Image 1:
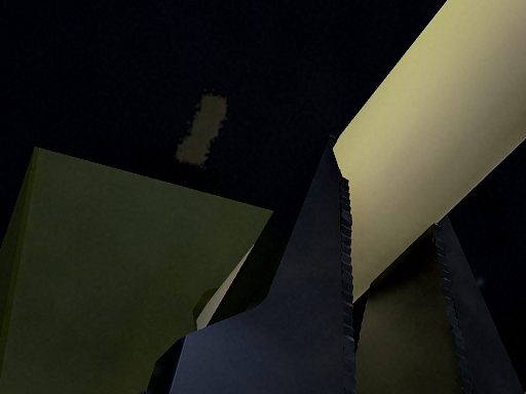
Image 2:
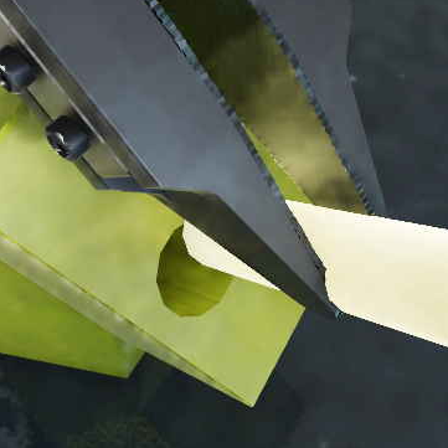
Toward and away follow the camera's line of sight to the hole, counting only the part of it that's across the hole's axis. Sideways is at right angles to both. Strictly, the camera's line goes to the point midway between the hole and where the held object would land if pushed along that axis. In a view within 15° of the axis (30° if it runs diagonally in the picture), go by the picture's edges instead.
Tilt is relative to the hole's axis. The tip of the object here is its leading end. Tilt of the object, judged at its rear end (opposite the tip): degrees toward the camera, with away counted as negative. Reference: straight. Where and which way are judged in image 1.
4°
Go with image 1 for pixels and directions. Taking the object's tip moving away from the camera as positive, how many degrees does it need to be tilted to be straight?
-4°
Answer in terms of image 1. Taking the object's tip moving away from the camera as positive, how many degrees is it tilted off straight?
4°
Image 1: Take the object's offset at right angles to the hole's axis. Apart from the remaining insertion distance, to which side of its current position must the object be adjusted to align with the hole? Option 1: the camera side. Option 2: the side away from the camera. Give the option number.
2
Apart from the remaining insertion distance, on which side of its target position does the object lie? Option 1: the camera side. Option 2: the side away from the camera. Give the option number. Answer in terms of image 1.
1
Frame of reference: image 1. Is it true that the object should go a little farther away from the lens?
Yes
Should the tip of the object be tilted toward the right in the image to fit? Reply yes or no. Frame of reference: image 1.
yes
